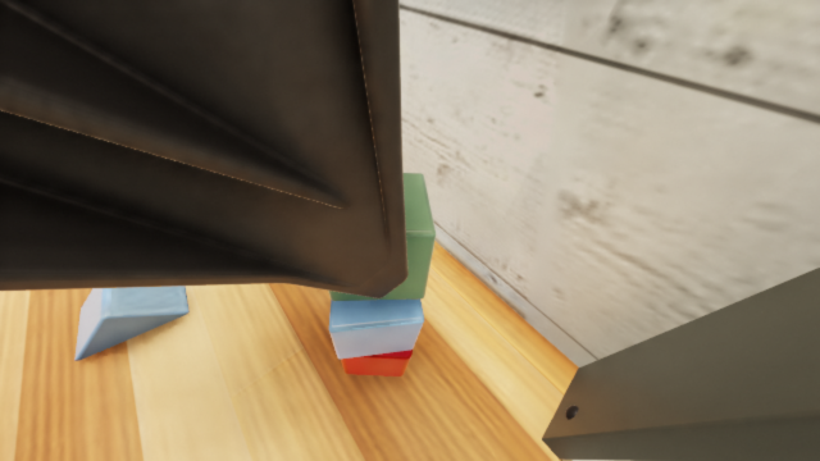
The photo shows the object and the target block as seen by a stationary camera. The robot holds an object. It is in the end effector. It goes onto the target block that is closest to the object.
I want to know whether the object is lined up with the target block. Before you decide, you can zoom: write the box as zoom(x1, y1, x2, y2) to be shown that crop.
zoom(280, 180, 480, 380)
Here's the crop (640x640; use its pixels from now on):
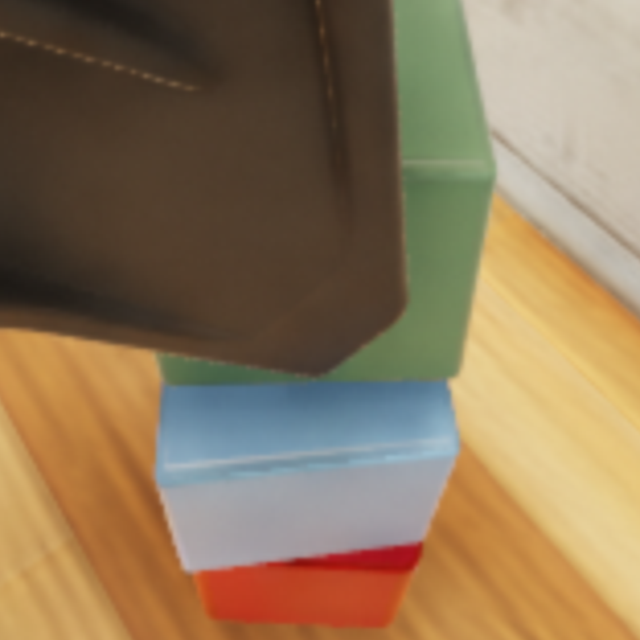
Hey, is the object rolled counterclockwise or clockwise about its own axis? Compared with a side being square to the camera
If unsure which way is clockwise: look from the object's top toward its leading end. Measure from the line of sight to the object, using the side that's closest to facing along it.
clockwise
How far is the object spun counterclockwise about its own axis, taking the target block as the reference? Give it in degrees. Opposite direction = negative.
-5
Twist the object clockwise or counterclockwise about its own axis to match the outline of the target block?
counterclockwise
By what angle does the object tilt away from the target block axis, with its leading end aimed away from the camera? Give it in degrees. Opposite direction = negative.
-4
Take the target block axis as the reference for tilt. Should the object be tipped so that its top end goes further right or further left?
right
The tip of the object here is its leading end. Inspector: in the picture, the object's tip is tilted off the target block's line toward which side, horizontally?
Right
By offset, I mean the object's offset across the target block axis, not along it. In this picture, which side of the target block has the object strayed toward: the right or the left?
It has strayed toward the right.
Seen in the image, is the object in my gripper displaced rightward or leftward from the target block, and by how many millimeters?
Rightward, 1.1 mm
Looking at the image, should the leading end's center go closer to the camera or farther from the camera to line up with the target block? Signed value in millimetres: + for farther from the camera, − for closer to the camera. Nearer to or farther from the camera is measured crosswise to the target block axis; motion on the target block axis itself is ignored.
-6.3
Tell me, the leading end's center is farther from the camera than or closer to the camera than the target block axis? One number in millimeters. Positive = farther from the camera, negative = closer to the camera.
6.3
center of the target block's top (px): (305, 329)
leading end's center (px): (318, 270)
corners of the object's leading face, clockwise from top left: (203, 179), (437, 179), (462, 385), (159, 392)
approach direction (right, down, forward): [-0.12, 0.68, 0.72]
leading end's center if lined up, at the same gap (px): (305, 319)
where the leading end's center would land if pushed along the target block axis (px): (317, 280)
